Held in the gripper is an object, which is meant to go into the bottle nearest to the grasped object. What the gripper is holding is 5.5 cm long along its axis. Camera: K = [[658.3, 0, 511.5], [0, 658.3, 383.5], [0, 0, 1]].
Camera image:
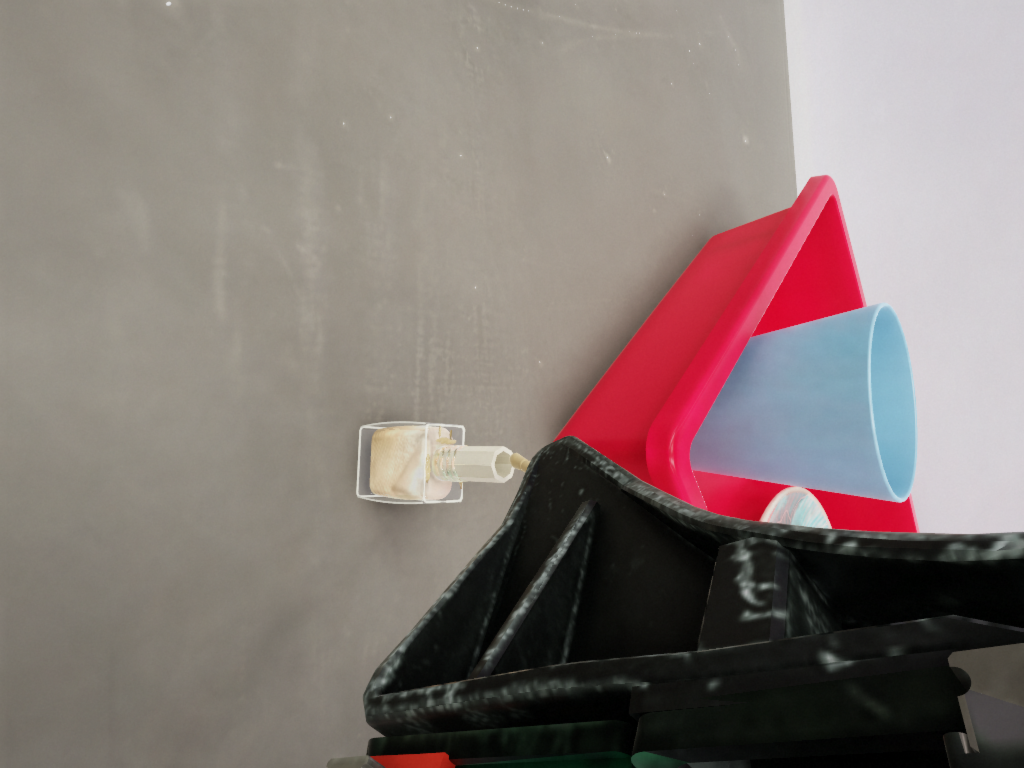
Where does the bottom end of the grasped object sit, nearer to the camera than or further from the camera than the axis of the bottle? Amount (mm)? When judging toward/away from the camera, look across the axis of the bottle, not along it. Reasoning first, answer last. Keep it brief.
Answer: Leading end at (511, 458), bottle at (503, 464)
Gap along the axis ≈ 3.2 mm
Pushed straight in, it lands at (504, 458)
Its miss has a component of 0.3 px further from the camera
Scale that way ≈ 2.17 px/mm
Offset = 0.3 / 2.17 = 0.1 mm
Answer: Further, 0.1 mm

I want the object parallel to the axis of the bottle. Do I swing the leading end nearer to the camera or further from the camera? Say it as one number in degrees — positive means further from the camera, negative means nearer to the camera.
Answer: -24

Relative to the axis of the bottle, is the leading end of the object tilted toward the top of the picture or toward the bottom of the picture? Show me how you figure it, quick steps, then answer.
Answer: Leading end at (511, 458)
10 mm back along its center line: (525, 465)
If it were straight, that would be at (536, 458)
The difference has a component of 7.4 px toward the bottom of the picture
At about 3.42 px/mm, that's 7.4 / 3.42 = 2.2 mm
Its tail end leans asin(2.2 / 10) = 13° that way, so its leading end points toward the top of the picture
Answer: Up
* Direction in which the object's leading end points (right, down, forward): [-0.41, -0.12, 0.91]
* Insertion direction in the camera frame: [-0.75, 0.07, 0.66]
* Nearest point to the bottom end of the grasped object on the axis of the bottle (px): (511, 464)
